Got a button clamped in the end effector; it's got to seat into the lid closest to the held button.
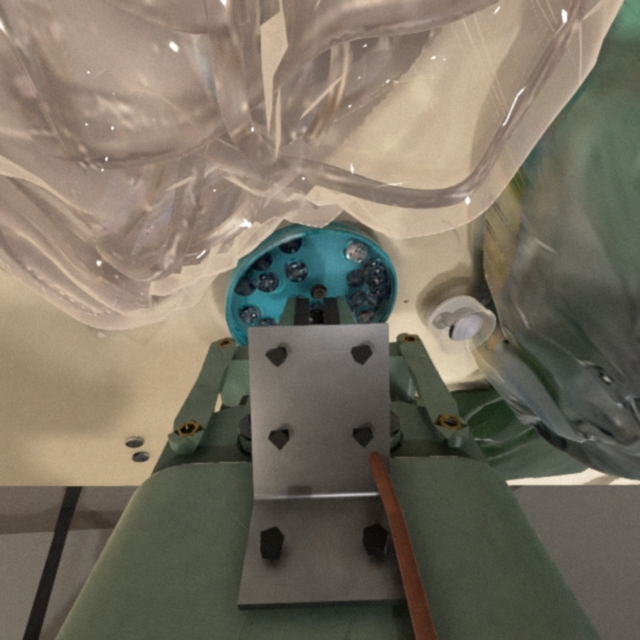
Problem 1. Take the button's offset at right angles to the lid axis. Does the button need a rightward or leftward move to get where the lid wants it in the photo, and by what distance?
Rightward, 0.9 mm
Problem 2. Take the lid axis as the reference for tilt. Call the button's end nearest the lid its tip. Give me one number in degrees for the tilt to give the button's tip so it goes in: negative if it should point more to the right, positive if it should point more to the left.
+9°
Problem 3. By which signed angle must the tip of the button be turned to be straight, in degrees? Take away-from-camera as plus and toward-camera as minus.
-13°
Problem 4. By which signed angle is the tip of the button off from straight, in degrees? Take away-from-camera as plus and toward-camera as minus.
+13°
